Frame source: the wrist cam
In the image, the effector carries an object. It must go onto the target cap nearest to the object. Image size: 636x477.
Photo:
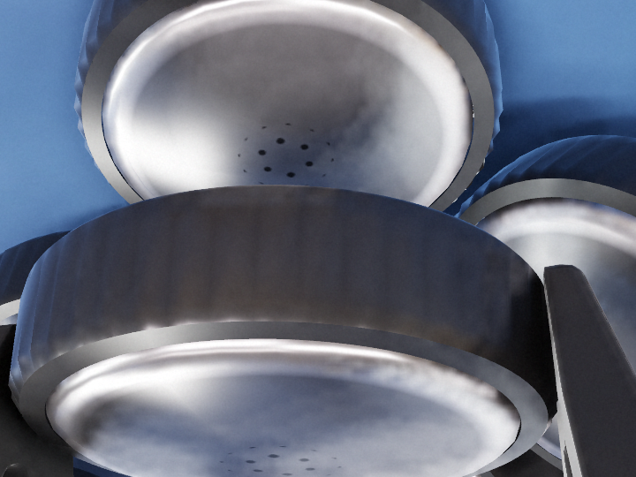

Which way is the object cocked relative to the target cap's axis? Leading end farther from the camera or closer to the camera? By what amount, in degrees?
Closer, 7.8 degrees
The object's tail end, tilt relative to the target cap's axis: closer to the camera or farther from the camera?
Farther
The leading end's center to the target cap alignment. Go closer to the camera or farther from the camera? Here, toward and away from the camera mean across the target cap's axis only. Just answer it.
Farther
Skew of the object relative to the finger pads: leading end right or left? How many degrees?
Right, 0.6 degrees
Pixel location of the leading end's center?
[285, 322]
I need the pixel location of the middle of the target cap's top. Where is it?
[286, 158]
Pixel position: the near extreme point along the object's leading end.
[290, 180]
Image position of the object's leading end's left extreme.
[31, 314]
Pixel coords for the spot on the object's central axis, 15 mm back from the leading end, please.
[281, 452]
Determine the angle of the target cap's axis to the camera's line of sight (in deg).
47.1 degrees
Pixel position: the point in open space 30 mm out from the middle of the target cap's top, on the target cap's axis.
[279, 355]
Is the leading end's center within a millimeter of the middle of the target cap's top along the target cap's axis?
No
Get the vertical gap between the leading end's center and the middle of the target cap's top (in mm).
27 mm
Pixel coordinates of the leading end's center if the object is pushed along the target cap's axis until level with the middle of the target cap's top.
[290, 145]
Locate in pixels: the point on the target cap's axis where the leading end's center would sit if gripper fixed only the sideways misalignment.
[280, 334]
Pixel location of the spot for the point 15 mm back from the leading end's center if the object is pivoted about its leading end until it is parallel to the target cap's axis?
[281, 445]
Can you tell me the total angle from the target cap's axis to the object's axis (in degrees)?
7.8 degrees
